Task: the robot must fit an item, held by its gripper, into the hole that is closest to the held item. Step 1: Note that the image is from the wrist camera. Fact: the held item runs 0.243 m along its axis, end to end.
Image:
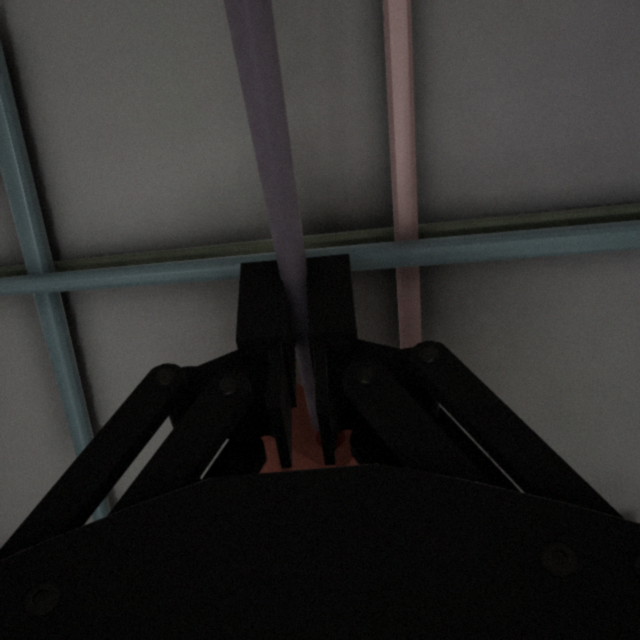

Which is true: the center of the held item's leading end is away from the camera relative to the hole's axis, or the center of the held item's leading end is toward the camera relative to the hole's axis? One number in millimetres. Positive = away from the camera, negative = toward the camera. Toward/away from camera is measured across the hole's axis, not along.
+2
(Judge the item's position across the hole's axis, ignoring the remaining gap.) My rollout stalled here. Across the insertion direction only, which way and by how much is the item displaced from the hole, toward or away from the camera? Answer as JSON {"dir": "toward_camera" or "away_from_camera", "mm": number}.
{"dir": "away_from_camera", "mm": 2}
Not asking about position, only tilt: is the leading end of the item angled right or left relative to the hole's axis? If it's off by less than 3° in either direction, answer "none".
none
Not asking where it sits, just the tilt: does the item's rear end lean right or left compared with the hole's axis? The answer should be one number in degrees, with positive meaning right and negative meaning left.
-1
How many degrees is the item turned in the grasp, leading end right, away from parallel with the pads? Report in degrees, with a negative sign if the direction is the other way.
0
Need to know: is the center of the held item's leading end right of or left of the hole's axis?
left
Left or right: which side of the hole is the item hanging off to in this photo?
left
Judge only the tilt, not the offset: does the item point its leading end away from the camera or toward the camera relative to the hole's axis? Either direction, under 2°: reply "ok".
toward
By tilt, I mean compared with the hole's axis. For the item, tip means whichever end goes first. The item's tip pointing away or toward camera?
toward
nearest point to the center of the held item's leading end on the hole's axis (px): (330, 433)
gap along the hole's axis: 2 mm
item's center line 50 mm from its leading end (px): (293, 273)
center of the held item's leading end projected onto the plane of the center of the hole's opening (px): (320, 430)
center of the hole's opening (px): (330, 436)
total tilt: 4°
